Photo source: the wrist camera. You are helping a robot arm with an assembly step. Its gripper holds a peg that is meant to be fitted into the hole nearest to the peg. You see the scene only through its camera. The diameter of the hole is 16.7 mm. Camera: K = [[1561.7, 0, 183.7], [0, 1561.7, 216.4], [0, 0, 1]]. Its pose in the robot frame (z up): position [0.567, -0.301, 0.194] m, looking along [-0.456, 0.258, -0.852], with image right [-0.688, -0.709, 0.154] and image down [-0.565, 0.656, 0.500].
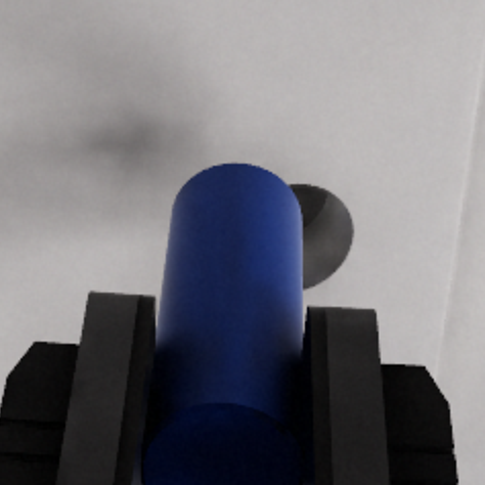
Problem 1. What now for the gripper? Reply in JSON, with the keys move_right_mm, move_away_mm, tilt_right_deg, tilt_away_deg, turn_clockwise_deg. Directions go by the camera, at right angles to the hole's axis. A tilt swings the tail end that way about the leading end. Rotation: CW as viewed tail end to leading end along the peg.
{"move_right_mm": 5.6, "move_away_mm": 13.8, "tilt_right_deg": 11, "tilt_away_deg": 5, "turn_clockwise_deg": 0}
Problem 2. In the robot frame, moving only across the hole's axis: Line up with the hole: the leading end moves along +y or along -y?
+y
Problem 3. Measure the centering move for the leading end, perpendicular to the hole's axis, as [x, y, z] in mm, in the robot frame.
[-14.9, 0.6, 0.0]
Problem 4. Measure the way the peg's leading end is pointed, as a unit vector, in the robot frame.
[-0.15, -0.14, -0.98]
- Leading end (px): [236, 218]
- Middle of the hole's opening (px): [291, 239]
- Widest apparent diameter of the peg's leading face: 130 px
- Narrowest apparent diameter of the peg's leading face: 112 px
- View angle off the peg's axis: 30°
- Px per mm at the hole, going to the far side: 6.2
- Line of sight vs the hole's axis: 34°
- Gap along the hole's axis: 11.9 mm
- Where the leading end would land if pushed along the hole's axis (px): [219, 172]
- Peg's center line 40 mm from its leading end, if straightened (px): [308, 416]
